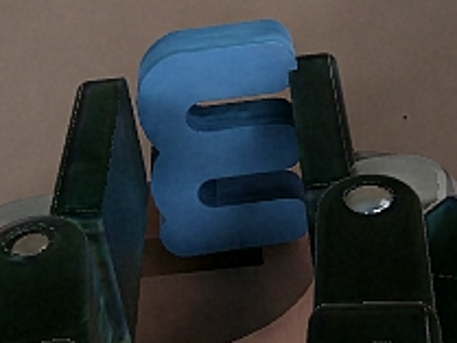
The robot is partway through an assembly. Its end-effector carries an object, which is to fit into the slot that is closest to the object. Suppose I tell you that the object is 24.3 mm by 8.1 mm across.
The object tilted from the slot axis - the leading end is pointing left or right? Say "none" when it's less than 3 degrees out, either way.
none
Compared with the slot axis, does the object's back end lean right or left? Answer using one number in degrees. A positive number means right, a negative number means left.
0
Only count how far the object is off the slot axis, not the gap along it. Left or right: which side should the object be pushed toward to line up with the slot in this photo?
left
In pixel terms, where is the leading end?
(236, 236)
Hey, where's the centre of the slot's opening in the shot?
(182, 253)
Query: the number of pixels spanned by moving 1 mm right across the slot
6.2
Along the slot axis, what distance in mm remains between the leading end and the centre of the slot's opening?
0.7 mm
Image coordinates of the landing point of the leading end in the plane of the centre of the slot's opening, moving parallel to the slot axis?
(236, 239)
